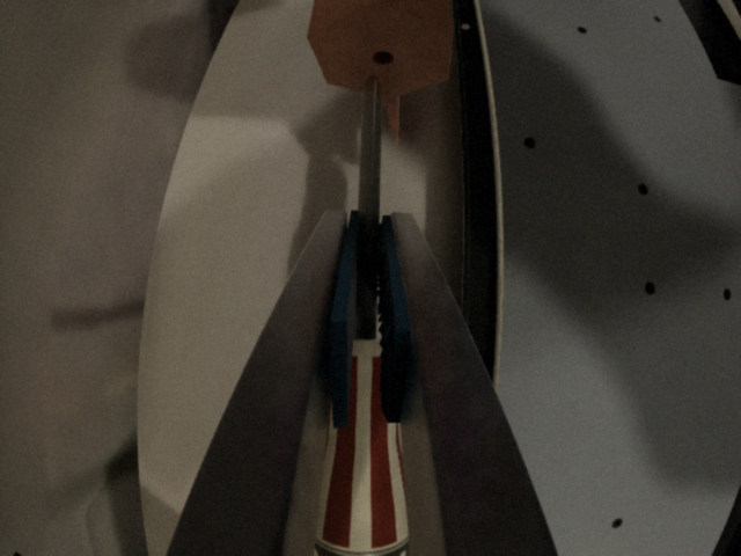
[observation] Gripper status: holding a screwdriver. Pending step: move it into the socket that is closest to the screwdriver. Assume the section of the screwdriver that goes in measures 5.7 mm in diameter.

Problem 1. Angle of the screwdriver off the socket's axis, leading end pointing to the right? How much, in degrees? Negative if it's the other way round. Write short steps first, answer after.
Leading end at [373, 69]
50 mm back along its center line: [367, 223]
If it were straight, that would be at [365, 224]
The difference has a component of 1.4 px to the right
At about 3.9 px/mm, that's 1.4 / 3.9 = 0.4 mm
Its back end leans asin(0.4 / 50) = 0° that way
Final answer: 0

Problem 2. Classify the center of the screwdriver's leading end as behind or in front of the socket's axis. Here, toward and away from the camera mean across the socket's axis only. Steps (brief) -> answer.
Leading end at [373, 69], socket at [383, 58]
Gap along the axis ≈ 3.2 mm
Pushed straight in, it lands at [373, 61]
Its miss has a component of 3.8 px away from the viewer
Scale that way ≈ 2.0 px/mm
Offset = 3.8 / 2.0 = 1.9 mm
Final answer: Behind

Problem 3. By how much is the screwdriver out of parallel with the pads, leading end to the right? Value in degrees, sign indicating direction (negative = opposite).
0
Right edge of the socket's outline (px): [393, 58]
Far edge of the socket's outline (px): [382, 64]
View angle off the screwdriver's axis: 50°
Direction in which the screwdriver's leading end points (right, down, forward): [0.03, -0.99, 0.10]
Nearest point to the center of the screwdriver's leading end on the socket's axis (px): [382, 65]
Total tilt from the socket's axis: 1°
